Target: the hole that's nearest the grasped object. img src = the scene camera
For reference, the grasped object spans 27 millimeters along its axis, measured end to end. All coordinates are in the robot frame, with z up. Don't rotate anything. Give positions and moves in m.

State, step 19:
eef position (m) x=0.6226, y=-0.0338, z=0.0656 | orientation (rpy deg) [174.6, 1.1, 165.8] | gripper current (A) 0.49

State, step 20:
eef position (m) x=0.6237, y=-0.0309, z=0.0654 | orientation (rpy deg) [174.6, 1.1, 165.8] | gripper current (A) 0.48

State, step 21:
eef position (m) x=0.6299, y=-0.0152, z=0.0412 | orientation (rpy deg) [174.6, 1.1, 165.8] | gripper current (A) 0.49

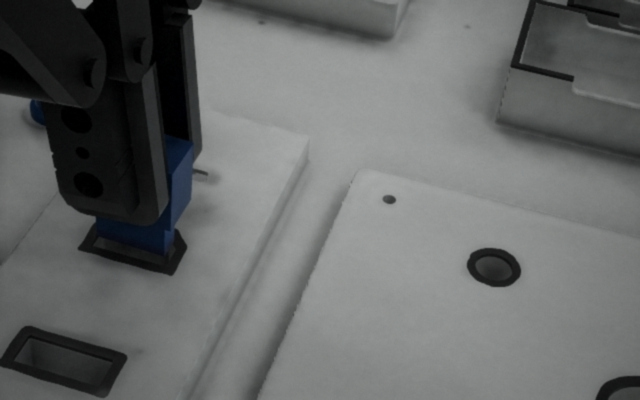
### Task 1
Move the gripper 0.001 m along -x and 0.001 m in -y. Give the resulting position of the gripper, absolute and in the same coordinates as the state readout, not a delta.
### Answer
x=0.6289, y=-0.0162, z=0.0412

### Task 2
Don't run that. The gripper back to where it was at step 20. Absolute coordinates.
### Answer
x=0.6237, y=-0.0309, z=0.0654
